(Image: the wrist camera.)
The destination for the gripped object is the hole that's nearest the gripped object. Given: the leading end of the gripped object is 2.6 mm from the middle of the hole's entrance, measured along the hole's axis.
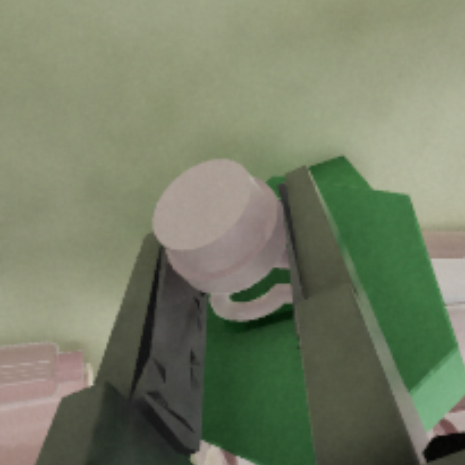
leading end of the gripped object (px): (289, 304)
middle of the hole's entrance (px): (289, 302)
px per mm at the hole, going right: 4.2
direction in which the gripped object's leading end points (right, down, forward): [0.37, 0.59, 0.71]
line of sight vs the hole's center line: 30.3°
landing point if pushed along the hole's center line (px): (293, 308)
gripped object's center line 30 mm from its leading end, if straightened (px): (231, 241)
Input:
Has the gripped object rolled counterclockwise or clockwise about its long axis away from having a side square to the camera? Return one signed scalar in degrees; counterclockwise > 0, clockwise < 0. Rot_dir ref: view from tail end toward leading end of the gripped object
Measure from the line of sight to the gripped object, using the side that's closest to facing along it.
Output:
-30.1
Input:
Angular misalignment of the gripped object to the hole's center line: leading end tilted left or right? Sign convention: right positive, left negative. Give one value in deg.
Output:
2.0
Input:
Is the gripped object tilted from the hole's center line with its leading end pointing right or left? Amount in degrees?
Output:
right, 2.0°
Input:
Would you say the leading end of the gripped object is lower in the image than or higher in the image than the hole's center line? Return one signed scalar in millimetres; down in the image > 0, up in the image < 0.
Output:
1.6
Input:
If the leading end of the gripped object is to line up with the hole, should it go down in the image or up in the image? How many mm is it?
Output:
up, 1.6 mm
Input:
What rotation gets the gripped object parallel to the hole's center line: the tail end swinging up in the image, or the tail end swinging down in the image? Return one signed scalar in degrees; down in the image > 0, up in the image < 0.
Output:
4.2
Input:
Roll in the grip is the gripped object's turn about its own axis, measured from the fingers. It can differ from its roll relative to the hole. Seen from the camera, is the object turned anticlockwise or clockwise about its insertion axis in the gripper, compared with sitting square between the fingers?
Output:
Clockwise
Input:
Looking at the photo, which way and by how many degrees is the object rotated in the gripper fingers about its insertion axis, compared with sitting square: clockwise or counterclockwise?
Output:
clockwise, 6.0°
